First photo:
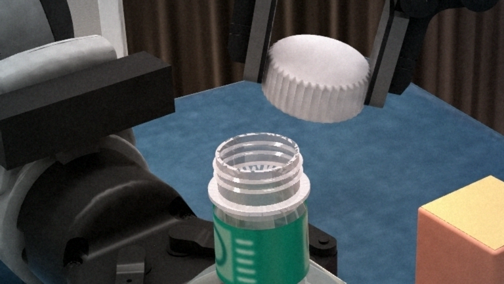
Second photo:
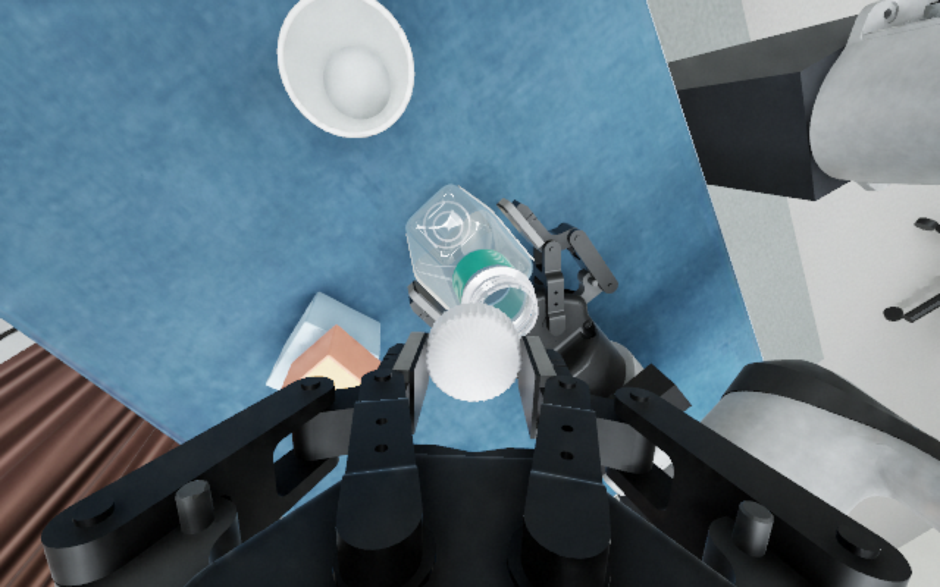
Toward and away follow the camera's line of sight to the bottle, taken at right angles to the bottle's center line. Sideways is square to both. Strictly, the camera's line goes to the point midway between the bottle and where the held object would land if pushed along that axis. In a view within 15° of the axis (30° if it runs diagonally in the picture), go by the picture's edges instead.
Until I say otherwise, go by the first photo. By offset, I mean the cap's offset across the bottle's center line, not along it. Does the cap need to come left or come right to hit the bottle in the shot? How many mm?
Left, 20.2 mm

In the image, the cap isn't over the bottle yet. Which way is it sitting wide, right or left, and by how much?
Right, 20.2 mm

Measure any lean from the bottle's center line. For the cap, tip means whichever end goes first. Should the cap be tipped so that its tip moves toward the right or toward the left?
Its tip should move toward the right.

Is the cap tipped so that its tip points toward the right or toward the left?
Its tip points toward the left.

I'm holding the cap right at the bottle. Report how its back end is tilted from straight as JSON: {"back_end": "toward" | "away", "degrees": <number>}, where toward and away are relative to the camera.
{"back_end": "toward", "degrees": 7}

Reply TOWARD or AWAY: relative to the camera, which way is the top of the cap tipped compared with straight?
TOWARD

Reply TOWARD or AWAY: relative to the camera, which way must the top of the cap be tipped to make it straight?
AWAY
